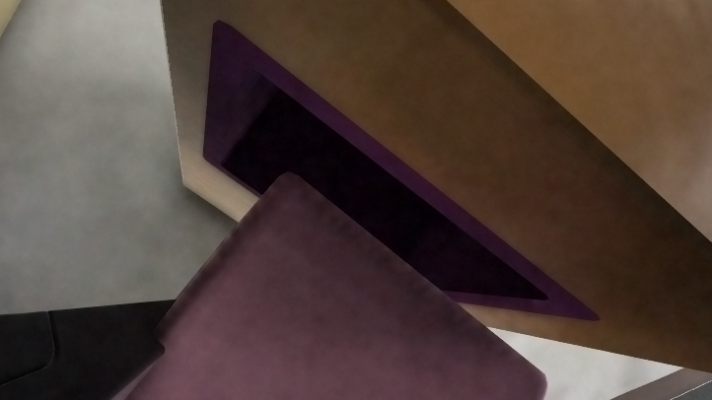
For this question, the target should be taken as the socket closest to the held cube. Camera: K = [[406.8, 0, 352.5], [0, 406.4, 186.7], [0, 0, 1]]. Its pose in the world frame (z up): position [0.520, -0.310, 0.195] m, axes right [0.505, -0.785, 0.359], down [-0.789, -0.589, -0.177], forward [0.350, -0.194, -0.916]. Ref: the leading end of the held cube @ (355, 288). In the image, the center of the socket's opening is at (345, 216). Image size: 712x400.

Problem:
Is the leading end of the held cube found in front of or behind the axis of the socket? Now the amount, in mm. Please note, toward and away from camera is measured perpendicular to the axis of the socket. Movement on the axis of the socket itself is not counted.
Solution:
8.8 mm behind
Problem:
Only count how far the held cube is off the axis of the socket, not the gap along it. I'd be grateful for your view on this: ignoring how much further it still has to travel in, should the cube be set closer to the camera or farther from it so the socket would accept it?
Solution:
closer
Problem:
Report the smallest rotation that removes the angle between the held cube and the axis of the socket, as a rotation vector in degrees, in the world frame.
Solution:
[0, -7, 3]
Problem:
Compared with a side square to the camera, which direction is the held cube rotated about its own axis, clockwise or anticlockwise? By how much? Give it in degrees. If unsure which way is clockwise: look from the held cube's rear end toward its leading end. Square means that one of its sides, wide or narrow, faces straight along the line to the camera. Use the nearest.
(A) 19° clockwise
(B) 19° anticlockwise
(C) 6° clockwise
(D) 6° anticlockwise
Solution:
A
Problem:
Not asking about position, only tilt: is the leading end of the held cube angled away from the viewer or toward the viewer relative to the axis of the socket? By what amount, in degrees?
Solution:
7° away
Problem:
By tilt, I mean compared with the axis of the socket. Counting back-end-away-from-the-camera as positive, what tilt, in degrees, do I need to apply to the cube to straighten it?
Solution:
7 degrees
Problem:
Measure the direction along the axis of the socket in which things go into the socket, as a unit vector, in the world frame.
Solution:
[1.00, 0.00, 0.00]
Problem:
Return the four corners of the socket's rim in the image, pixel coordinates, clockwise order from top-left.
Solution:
(246, 62), (555, 301), (389, 285), (219, 165)
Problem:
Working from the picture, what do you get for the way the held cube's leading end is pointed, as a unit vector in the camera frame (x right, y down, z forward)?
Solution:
[0.50, -0.73, 0.47]
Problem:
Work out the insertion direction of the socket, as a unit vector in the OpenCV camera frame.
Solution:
[0.51, -0.79, 0.35]
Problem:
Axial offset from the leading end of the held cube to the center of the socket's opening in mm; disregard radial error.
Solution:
11.1 mm
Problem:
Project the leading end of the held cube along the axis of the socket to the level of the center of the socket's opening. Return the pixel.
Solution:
(378, 248)
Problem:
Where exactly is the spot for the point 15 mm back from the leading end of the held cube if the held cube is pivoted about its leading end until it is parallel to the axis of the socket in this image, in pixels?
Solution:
(321, 347)
